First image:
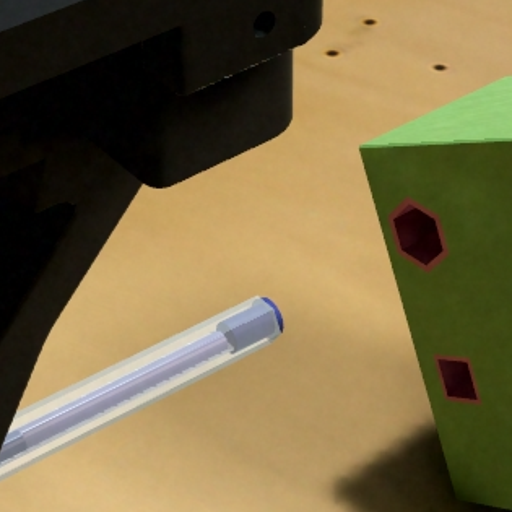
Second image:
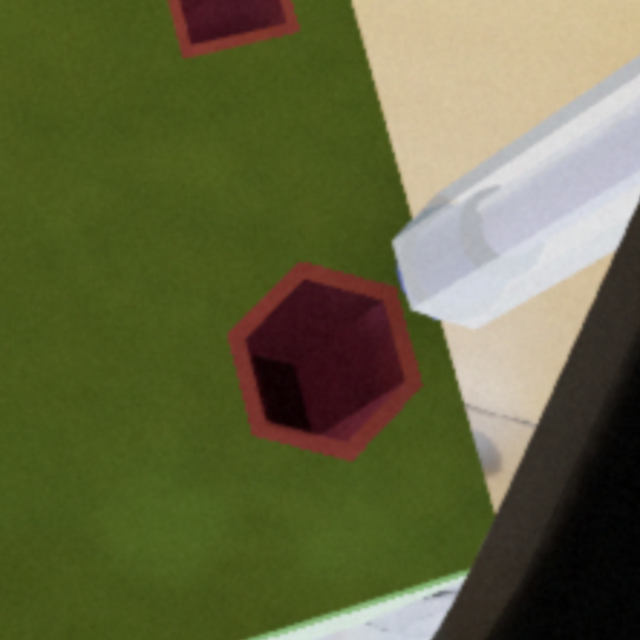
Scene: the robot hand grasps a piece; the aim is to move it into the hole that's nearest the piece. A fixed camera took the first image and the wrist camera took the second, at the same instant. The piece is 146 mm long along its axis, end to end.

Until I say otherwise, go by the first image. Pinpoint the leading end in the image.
[271, 313]
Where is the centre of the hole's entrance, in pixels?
[417, 234]
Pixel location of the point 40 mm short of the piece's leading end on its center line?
[55, 420]
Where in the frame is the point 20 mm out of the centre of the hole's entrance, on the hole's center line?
[335, 278]
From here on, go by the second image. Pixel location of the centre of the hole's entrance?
[325, 359]
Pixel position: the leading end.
[448, 273]
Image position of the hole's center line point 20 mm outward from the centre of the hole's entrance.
[404, 303]
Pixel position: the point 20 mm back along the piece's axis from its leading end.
[579, 191]
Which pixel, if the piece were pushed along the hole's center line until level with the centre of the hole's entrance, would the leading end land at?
[299, 379]
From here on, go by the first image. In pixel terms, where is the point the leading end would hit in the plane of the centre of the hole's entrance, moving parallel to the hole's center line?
[425, 230]
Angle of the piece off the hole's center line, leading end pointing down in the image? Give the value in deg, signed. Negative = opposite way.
2
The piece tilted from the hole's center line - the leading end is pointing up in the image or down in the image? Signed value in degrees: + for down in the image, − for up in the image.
2
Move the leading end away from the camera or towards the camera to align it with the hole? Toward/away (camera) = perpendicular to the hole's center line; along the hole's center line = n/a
Away
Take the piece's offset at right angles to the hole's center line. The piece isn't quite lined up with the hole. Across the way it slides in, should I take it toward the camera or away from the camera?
away
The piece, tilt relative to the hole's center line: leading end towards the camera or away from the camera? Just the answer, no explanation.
Towards
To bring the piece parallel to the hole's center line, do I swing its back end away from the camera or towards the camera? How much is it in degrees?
Towards, 4 degrees
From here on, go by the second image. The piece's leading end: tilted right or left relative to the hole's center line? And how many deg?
Left, 4 degrees
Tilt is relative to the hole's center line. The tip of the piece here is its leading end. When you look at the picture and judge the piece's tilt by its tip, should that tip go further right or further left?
The tip should go further right.
